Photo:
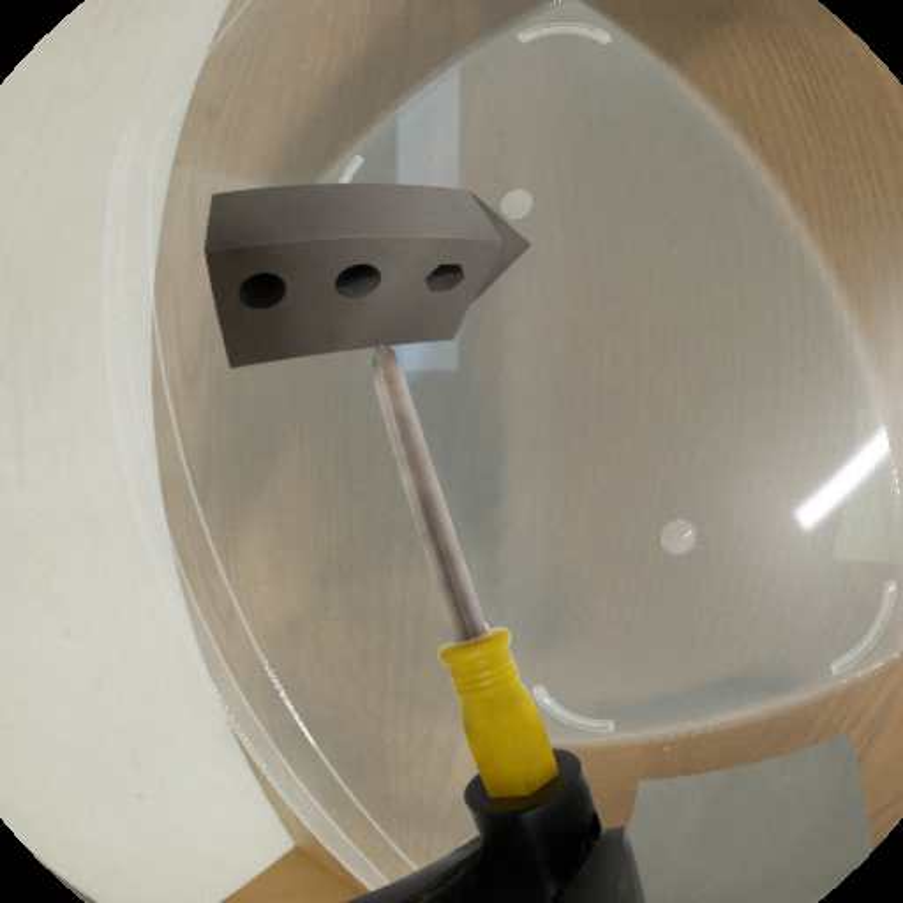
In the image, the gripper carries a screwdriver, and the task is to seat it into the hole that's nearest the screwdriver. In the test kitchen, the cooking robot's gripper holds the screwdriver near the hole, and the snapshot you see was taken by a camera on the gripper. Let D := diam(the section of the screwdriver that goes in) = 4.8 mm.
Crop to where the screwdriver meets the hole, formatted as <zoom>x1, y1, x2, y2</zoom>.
<zoom>210, 130, 560, 480</zoom>
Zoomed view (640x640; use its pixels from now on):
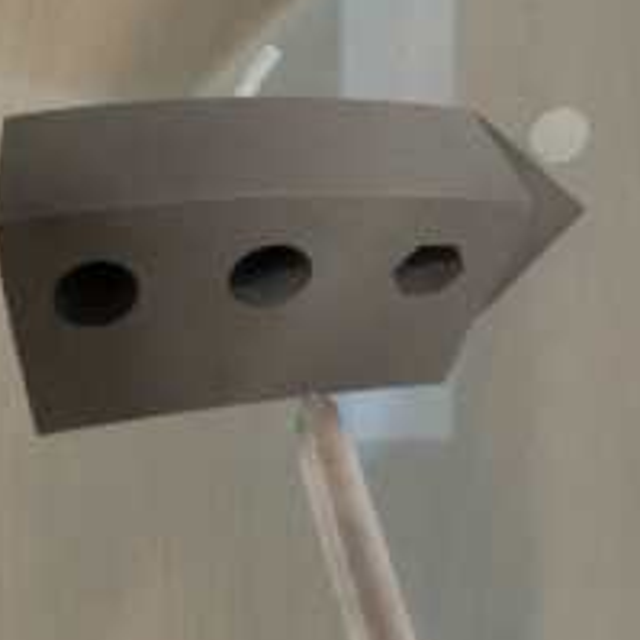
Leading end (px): [306, 386]
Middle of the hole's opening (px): [270, 277]
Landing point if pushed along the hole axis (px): [271, 266]
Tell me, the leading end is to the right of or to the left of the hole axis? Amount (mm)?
0.4 mm right
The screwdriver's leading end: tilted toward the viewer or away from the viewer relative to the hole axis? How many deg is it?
1 degree toward
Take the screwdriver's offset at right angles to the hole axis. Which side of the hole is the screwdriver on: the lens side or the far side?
the lens side
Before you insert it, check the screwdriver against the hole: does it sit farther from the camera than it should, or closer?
Closer
